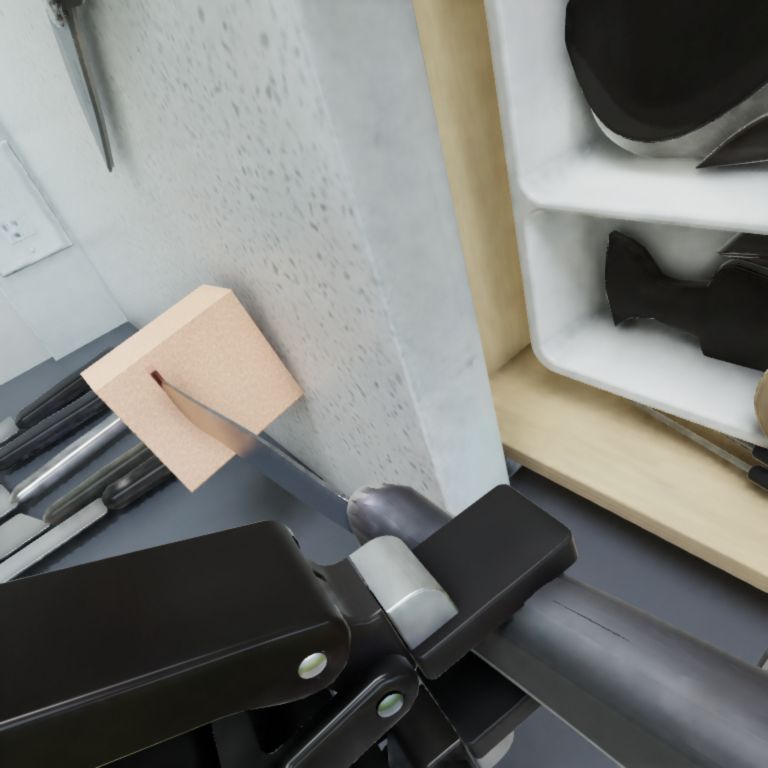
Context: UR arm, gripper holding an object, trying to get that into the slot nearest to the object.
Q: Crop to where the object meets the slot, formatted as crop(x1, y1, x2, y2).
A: crop(130, 360, 280, 510)
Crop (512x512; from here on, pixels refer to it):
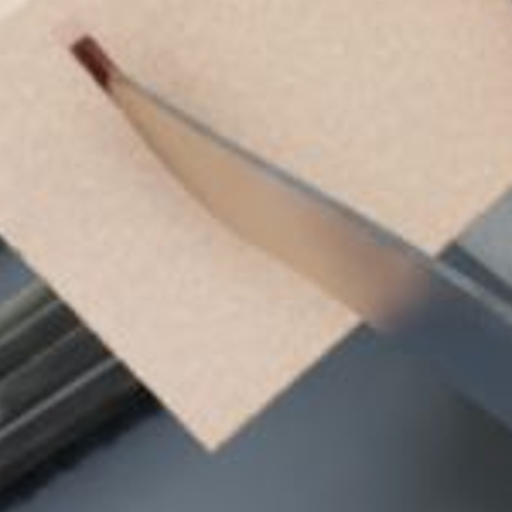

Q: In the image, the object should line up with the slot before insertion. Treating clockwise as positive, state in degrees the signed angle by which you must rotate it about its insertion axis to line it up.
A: -3°

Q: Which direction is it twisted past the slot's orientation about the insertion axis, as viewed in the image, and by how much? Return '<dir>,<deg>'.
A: clockwise,3

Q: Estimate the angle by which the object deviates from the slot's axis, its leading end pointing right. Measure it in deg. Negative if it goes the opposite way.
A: -4

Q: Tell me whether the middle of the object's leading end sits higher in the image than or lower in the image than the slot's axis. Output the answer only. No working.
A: lower

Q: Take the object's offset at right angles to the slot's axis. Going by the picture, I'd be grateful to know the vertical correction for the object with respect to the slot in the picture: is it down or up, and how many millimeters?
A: Up, 1 mm

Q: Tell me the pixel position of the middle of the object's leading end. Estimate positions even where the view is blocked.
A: (140, 129)

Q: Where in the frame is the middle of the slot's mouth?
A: (146, 120)

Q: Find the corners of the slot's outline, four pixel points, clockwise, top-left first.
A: (67, 48), (87, 33), (221, 188), (202, 203)

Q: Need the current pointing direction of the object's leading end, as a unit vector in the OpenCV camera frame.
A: [-0.63, -0.20, 0.75]

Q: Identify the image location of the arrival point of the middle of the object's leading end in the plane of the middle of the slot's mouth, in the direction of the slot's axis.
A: (139, 129)

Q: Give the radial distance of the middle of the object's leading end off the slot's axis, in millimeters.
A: 2
